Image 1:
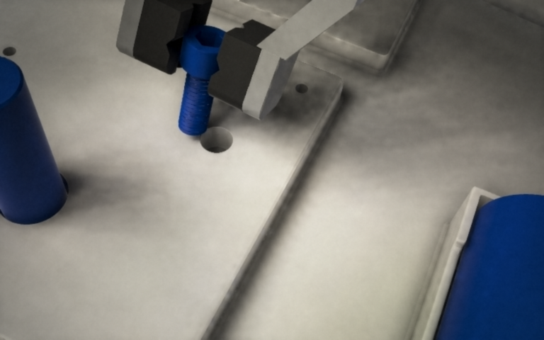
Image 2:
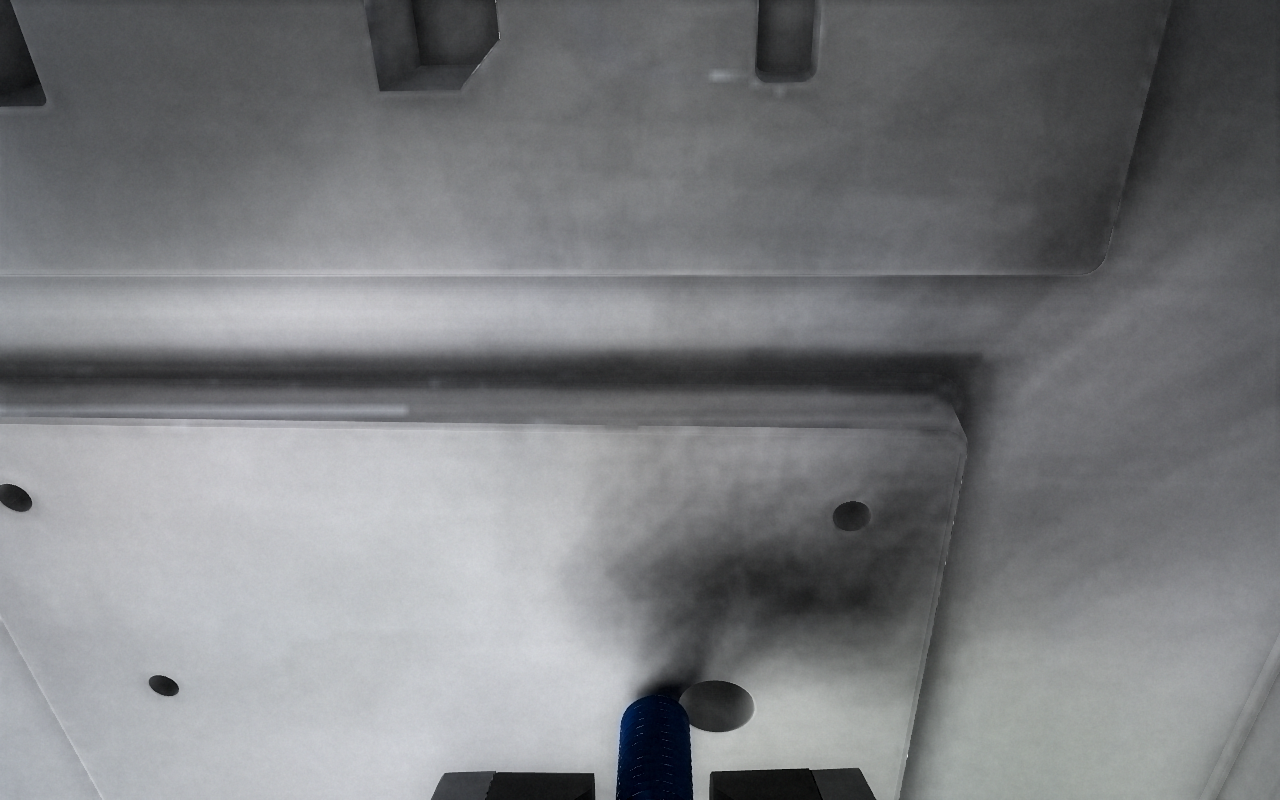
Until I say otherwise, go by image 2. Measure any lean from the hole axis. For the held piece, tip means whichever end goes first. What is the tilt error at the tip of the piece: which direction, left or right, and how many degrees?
Left, 3°

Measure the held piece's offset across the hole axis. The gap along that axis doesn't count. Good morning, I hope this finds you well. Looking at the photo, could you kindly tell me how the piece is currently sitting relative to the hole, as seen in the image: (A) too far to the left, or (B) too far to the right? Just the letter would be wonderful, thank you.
A

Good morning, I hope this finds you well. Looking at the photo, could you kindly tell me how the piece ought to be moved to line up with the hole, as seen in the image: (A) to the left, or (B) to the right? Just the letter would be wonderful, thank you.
B

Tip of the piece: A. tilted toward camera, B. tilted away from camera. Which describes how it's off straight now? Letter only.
B

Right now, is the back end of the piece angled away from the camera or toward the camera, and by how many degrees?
Toward the camera, 15 degrees

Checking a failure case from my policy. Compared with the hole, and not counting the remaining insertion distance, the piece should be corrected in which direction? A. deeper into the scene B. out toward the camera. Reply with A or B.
B

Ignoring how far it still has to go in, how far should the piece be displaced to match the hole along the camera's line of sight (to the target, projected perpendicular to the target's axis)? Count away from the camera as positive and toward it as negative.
-0.7 mm

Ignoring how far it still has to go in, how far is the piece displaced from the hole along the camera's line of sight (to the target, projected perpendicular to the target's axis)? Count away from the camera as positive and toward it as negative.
+0.7 mm
